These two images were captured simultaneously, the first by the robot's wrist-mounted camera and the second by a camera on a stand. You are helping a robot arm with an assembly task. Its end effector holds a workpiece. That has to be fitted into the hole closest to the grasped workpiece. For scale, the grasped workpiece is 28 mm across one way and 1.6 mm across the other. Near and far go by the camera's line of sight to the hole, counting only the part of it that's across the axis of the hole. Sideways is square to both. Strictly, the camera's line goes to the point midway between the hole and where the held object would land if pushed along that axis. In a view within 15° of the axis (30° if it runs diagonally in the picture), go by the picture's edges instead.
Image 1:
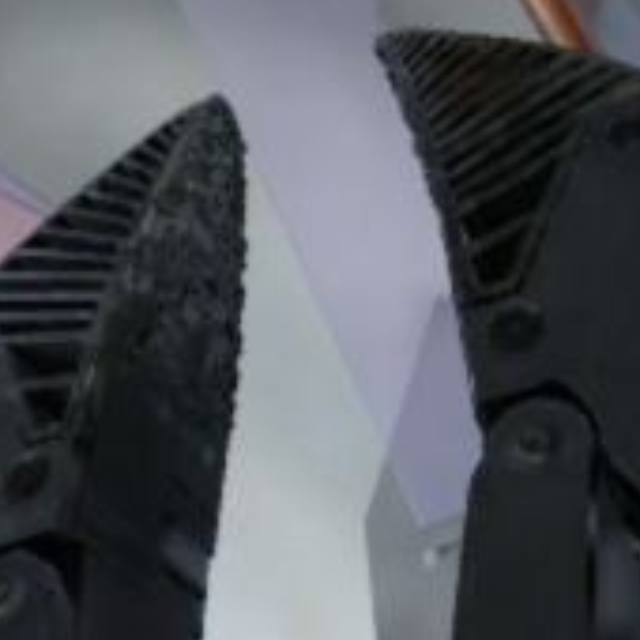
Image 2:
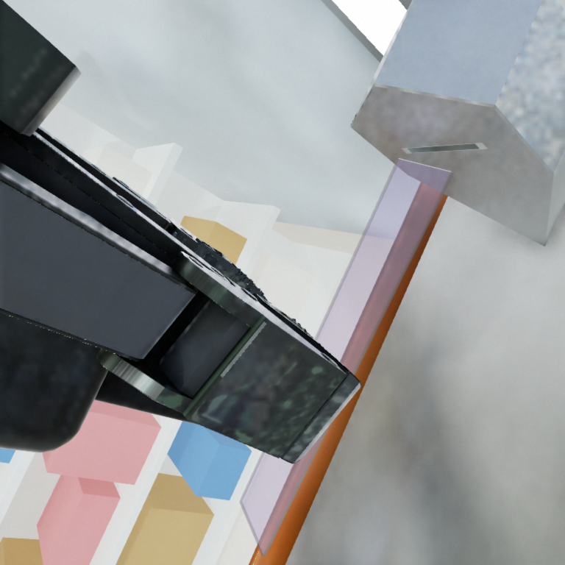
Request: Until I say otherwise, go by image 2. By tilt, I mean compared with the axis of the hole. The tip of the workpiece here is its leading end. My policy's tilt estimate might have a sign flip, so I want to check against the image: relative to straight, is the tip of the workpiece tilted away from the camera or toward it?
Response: The tip is tilted toward the camera.
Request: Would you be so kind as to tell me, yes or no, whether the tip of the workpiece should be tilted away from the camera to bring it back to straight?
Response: Yes
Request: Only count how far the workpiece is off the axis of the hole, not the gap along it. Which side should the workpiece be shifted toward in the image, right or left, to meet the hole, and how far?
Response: Right, 3 mm
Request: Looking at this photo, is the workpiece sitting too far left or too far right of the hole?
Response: It's sitting too far left.
